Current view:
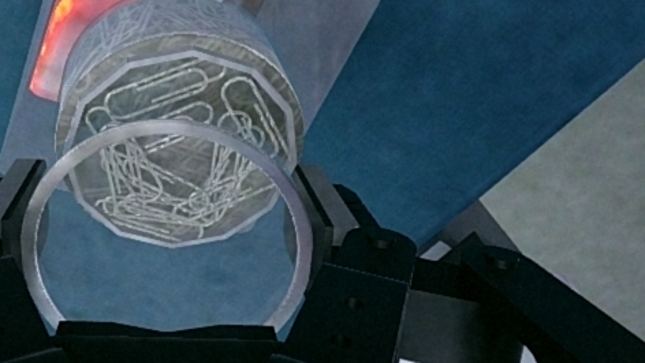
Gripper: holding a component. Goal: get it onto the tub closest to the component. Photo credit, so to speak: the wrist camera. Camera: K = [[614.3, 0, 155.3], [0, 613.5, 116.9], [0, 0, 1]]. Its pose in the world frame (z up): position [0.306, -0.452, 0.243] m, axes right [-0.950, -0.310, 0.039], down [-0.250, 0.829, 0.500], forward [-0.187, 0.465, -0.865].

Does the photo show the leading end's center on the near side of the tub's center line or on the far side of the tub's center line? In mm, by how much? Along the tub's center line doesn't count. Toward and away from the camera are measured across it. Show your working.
Leading end at (166, 229), tub at (181, 159)
Gap along the axis ≈ 10.2 mm
Pushed straight on, it lands at (164, 201)
Its miss has a component of 40.8 px to the far side
Scale that way ≈ 3.42 px/mm
Offset = 40.8 / 3.42 = 11.9 mm
Final answer: 11.9 mm to the far side

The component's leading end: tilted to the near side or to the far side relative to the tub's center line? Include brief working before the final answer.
If it were straight, the component would be seen about 41° from end-on
It's seen about 29° from end-on
Its back end leans 41 - 29 = 12° to the near side, so its leading end points to the far side
Final answer: far side

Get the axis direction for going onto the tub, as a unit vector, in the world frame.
[0.00, 0.00, -1.00]

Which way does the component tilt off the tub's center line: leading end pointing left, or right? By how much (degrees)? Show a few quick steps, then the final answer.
Leading end at (166, 229)
10 mm back along its center line: (166, 253)
If it were straight, that would be at (168, 260)
The difference has a component of 1.9 px left
At about 4.7 px/mm, that's 1.9 / 4.7 = 0.4 mm
Its back end leans asin(0.4 / 10) = 2° that way, so its leading end points right
Final answer: 2° right

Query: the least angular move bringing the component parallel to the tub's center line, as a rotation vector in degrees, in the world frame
[-9, -7, 0]

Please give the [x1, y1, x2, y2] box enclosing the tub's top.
[64, 51, 297, 247]

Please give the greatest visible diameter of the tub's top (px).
233

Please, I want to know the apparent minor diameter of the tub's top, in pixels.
192

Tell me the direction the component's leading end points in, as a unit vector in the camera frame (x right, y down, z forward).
[0.02, -0.33, 0.95]

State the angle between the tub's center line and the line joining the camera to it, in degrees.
34
